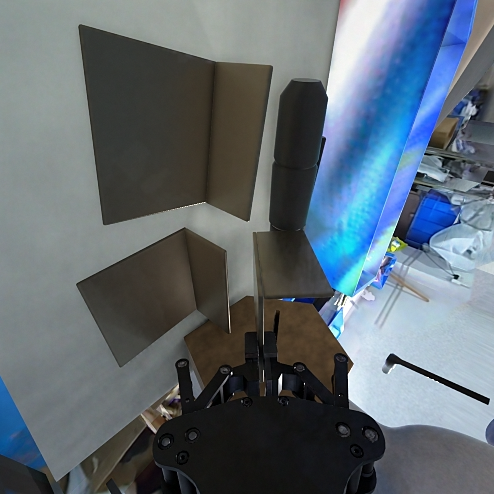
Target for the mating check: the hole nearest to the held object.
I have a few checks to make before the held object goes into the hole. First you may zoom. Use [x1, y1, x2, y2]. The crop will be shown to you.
[170, 210, 390, 430]
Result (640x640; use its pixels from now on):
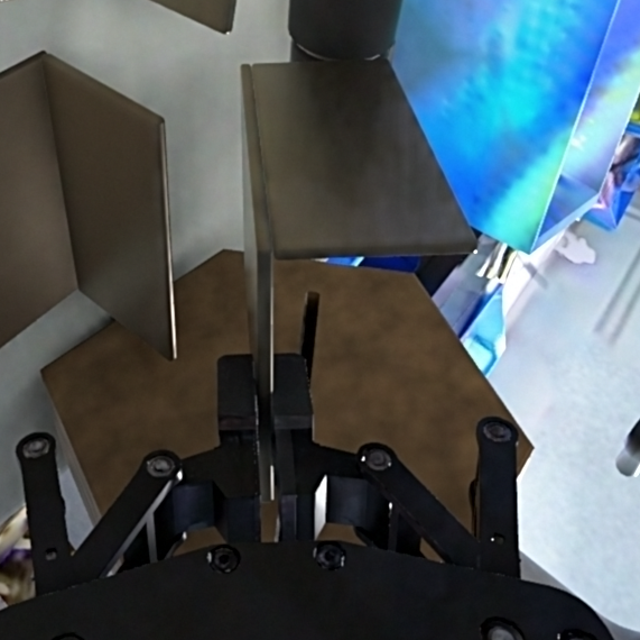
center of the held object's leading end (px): [256, 366]
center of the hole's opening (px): [299, 409]
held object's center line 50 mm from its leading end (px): [254, 211]
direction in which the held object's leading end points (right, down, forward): [0.03, 0.88, 0.47]
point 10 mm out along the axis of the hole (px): [300, 389]
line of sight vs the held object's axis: 44°
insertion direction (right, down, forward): [0.02, 0.78, 0.63]

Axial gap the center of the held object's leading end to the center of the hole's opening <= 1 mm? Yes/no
no
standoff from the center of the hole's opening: 17 mm
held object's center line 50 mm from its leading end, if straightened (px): [257, 238]
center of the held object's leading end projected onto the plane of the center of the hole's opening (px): [255, 401]

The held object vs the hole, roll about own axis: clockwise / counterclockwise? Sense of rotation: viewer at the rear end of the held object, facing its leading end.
counterclockwise

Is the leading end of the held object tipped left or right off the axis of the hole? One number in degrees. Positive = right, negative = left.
2

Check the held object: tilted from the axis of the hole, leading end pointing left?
no

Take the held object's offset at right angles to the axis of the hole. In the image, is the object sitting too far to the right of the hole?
No

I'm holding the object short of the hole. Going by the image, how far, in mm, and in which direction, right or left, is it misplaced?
12 mm, left

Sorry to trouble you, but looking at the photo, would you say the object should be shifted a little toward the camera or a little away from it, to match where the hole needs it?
toward

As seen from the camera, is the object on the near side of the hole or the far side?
far

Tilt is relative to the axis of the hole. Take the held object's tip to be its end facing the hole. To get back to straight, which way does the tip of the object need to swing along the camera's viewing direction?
Away from the camera

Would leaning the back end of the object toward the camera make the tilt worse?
No
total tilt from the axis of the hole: 11°
